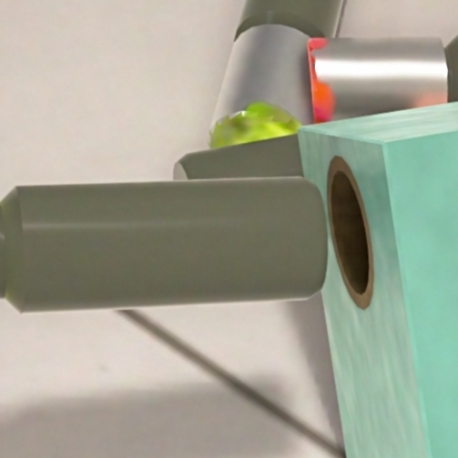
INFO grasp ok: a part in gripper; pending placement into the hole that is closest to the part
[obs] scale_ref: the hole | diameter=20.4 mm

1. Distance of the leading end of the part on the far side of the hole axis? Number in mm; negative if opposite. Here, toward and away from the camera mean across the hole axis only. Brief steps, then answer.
Leading end at [315, 237], hole at [349, 232]
Gap along the axis ≈ 5.8 mm
Pushed straight in, it lands at [349, 231]
Its miss has a component of 0.3 px closer to the camera
Scale that way ≈ 1.52 px/mm
Offset = 0.3 / 1.52 = 0.2 mm
So: -0.2
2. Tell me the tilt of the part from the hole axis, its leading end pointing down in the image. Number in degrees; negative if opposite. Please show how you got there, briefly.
Leading end at [315, 237]
30 mm back along its center line: [128, 245]
If it were straight, that would be at [131, 270]
The difference has a component of 24.9 px up in the image
At about 6.38 px/mm, that's 24.9 / 6.38 = 3.9 mm
Its tail end leans asin(3.9 / 30) = 7° that way, so its leading end points down in the image
So: 7
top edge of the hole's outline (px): [338, 170]
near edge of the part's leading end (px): [329, 235]
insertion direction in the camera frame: [0.92, -0.18, 0.34]
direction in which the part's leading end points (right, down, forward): [0.94, -0.05, 0.34]
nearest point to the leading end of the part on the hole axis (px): [315, 238]
